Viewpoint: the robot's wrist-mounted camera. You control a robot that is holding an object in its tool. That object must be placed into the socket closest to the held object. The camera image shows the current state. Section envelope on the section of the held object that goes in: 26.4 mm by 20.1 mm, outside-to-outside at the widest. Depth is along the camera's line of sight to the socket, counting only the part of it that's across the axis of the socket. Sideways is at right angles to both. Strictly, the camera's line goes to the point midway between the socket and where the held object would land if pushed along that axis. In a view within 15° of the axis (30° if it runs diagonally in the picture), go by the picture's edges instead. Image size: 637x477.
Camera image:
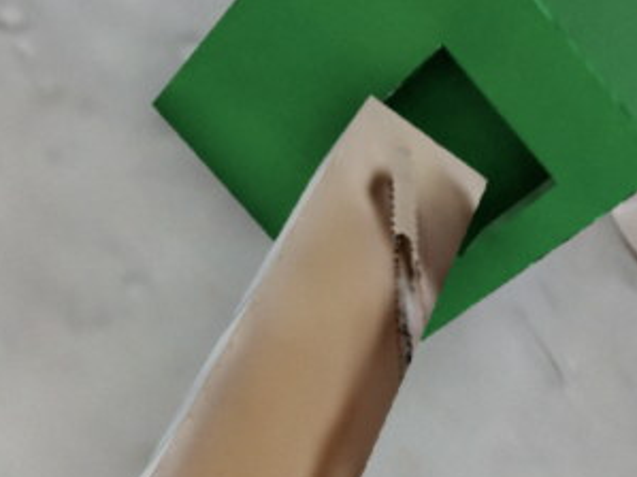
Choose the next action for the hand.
Tilt the object's tail end 9.7° to the left and 5.0° nearer to the camera, pivoting on its leading end. Twist it 8.1° clockwise, as seen from its tail end. Move the object 4.7 mm to the right and 5.4 mm nearer to the camera. Then slide it straight in.
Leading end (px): (402, 171)
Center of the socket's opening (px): (451, 156)
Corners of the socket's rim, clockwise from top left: (351, 130), (441, 43), (558, 184), (459, 257)
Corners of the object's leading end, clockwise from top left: (372, 92), (488, 180), (429, 243), (320, 163)
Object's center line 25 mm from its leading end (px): (355, 255)
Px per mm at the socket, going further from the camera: 4.8
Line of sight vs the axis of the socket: 31.7°
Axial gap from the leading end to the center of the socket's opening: 6.7 mm
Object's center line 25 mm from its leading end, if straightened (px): (343, 231)
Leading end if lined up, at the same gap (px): (437, 171)
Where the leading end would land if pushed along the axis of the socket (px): (416, 157)
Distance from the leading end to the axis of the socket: 7.1 mm
